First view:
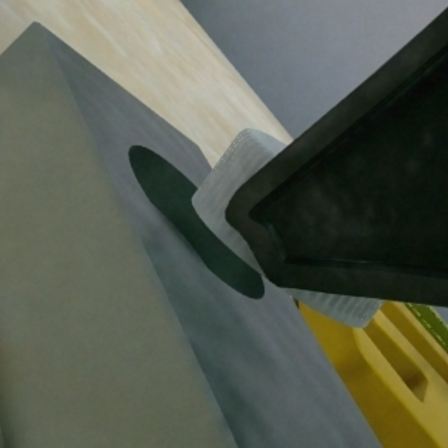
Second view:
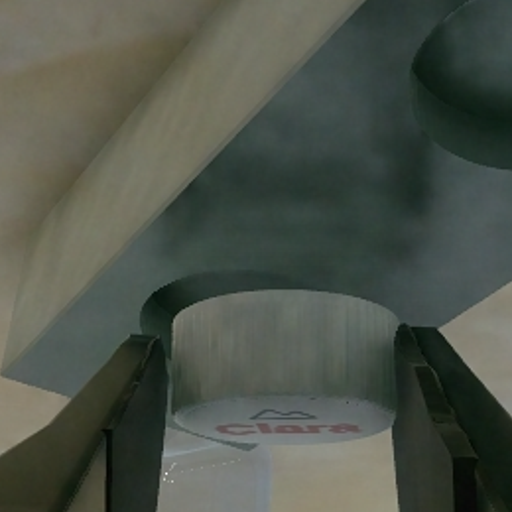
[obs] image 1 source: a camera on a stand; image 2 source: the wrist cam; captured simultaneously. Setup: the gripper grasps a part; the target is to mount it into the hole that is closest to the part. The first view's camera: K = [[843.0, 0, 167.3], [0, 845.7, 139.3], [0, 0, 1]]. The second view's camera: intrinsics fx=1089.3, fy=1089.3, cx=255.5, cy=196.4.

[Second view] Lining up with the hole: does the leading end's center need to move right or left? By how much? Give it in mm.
6 mm left
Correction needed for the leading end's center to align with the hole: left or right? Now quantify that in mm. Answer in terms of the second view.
6 mm left
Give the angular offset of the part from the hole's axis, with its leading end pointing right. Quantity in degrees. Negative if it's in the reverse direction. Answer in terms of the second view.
-2
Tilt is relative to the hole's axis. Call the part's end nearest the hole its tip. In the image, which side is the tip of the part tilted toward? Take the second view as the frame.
Left
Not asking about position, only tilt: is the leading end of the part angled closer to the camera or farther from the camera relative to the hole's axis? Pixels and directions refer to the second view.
closer
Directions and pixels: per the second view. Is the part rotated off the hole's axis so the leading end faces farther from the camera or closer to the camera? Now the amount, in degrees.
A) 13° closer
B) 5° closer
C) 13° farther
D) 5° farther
A
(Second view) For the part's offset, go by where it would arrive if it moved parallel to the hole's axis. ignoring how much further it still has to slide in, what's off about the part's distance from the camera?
it's too close
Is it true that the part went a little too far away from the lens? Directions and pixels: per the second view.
No
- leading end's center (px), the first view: (279,257)
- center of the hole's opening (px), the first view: (197,219)
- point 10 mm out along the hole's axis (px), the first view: (244,178)
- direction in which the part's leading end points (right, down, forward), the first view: [-0.55, 0.82, 0.17]
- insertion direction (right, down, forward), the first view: [-0.72, 0.66, 0.21]
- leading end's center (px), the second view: (285,327)
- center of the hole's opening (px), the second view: (243,328)
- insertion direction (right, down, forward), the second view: [0.04, -0.79, 0.61]
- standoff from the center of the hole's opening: 7 mm
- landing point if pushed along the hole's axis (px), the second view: (287,281)
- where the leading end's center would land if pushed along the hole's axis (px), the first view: (241,289)
